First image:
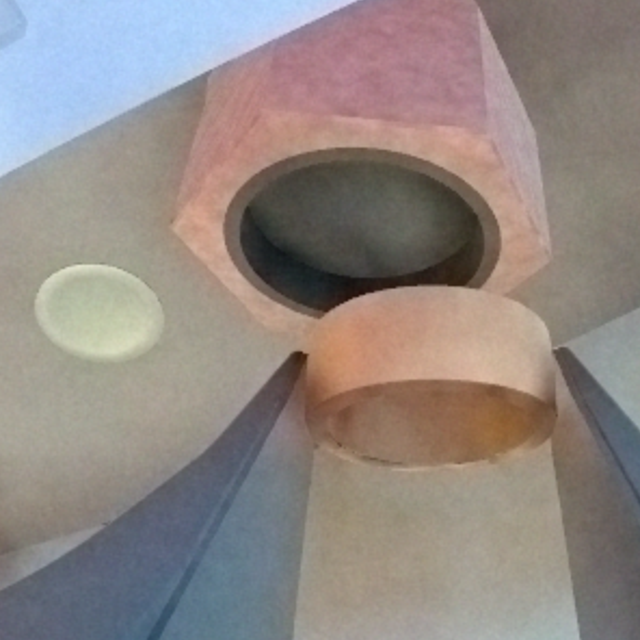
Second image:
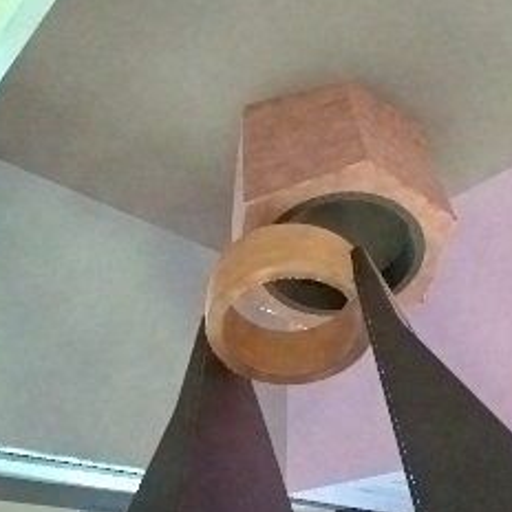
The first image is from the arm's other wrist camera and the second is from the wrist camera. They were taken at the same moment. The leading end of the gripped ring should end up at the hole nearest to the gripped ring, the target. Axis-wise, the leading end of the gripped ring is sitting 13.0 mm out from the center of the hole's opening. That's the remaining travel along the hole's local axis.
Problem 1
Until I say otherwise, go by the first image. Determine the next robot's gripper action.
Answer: Tilt the gripped ring's rear end 4.8° to the near side, pivoting on its leading end. Move the gripped ring 1.21 cm left and 1.01 cm to the near side. Then push it straight in.
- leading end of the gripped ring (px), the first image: (430, 346)
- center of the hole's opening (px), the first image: (361, 248)
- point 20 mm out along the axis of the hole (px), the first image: (355, 347)
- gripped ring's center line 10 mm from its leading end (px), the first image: (430, 400)
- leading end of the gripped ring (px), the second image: (289, 286)
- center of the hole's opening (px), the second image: (341, 259)
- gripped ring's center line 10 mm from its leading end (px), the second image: (290, 313)
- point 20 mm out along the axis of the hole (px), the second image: (351, 312)
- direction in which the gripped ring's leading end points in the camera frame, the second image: [-0.05, -0.59, 0.81]
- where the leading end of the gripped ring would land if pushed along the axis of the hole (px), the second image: (286, 252)
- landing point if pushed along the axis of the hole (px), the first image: (429, 285)
